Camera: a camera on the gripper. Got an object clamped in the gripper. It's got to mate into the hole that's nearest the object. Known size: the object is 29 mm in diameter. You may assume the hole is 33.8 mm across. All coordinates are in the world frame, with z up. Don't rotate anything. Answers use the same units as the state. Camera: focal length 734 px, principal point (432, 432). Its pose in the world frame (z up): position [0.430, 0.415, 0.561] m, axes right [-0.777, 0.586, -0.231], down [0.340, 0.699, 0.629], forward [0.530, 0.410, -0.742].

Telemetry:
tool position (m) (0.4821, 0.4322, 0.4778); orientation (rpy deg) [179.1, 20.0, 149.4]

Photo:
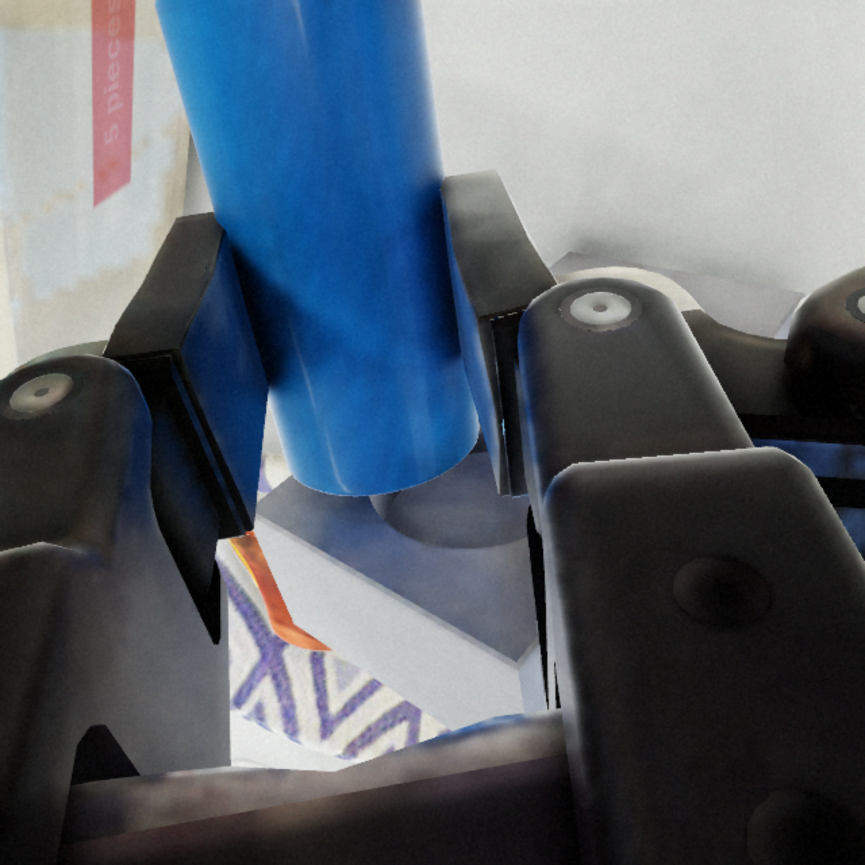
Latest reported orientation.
[179.1, 20.0, 149.4]

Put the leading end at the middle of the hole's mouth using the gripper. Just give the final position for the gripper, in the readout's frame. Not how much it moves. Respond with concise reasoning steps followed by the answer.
Now at (0.4821, 0.4322, 0.4778)
Move by (-0.0091, 0.0112, -0.0021)
x: 0.4821 - 0.0091 = 0.4730
y: 0.4322 + 0.0112 = 0.4434
z: 0.4778 - 0.0021 = 0.4757
Final answer: (0.4730, 0.4434, 0.4757)

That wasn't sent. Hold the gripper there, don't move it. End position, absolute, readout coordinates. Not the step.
(0.4821, 0.4322, 0.4778)
